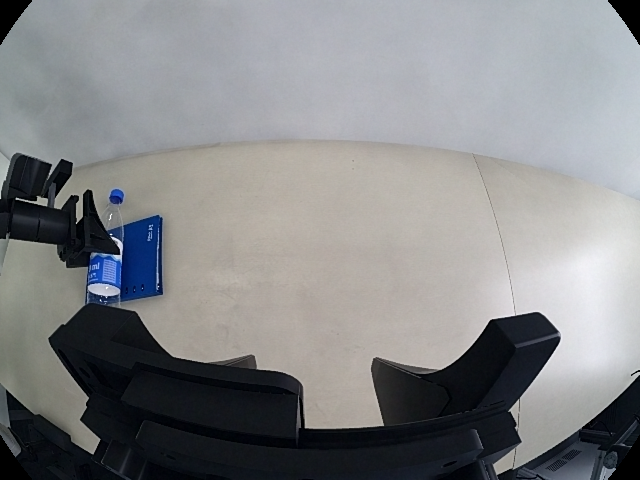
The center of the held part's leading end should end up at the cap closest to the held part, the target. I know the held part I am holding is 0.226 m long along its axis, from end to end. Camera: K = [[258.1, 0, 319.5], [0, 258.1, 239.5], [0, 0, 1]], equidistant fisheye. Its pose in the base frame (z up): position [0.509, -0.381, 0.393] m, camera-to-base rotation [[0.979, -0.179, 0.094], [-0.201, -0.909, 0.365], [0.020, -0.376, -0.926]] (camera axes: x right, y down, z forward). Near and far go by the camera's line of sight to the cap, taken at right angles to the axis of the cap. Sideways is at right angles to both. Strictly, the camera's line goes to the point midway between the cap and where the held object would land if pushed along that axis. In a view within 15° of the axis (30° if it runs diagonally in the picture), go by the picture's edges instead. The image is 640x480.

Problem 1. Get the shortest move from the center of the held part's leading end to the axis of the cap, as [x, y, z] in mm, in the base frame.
[0.1, -0.2, -2.7]
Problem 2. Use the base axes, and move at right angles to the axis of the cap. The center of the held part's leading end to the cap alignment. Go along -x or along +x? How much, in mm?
Can't tell exactly from this view: probably between 4.0 mm -x and 8.0 mm +x. I'd look again from closer, or from another side.
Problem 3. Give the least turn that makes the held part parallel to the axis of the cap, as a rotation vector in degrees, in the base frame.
[0, 0, -4]
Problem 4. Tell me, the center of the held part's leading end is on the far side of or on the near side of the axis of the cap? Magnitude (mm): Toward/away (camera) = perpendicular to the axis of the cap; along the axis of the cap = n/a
Can't tell exactly from this view: probably between 10.0 mm to the near side and 6.0 mm to the far side. I'd look again from closer, or from another side.
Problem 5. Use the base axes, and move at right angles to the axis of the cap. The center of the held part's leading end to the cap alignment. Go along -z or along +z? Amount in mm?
Can't tell exactly from this view: somewhere between 11.0 mm -z and 1.0 mm +z. A closer look or another angle would help.
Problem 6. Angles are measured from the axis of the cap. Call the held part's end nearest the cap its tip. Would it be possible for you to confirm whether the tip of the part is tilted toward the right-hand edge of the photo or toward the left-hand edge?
It is tilted toward the left-hand edge.
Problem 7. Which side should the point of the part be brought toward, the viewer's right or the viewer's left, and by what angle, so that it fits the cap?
The viewer's right, 2°
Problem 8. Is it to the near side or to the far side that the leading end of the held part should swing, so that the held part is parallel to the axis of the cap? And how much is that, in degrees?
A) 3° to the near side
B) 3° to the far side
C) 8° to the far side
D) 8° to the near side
A
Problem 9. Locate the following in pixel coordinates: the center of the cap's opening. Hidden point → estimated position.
(115, 199)
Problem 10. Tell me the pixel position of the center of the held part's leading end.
(114, 200)
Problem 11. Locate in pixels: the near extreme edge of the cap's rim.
(116, 196)
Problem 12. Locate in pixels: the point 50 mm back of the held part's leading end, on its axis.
(110, 221)
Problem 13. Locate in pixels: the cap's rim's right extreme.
(121, 201)
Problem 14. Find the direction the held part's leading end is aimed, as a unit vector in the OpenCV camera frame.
[-0.26, -0.87, 0.42]
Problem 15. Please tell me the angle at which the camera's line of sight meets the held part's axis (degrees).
53°
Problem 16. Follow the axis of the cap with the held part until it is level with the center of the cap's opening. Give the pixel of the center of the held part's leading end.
(115, 199)
